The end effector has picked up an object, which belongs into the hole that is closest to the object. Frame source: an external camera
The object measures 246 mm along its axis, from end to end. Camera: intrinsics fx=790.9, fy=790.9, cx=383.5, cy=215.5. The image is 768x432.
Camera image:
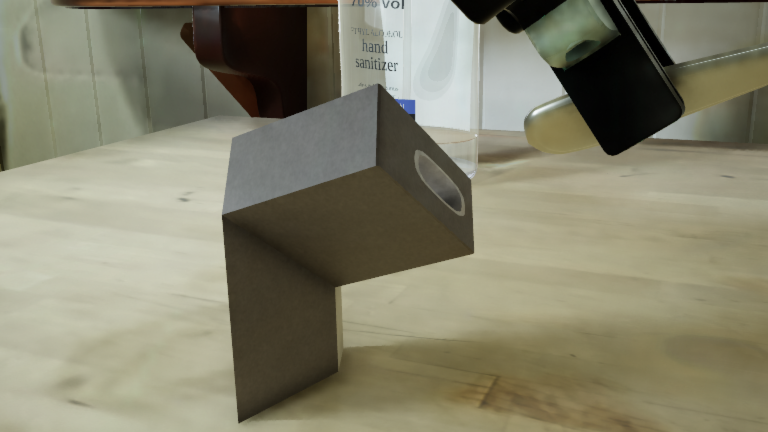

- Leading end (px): [527, 137]
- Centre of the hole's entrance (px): [441, 184]
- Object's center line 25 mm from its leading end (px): [615, 110]
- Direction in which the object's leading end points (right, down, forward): [-0.85, 0.23, 0.48]
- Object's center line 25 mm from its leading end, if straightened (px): [616, 110]
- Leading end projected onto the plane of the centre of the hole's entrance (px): [434, 165]

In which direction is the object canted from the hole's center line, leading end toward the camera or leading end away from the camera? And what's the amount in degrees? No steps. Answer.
Away, 1°

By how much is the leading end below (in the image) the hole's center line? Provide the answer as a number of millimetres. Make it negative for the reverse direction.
-5.8

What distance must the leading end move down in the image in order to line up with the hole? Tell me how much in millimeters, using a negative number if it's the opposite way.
5.8

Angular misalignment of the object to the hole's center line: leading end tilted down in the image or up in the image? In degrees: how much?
0°

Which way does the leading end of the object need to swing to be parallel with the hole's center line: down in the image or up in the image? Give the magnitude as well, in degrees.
0°
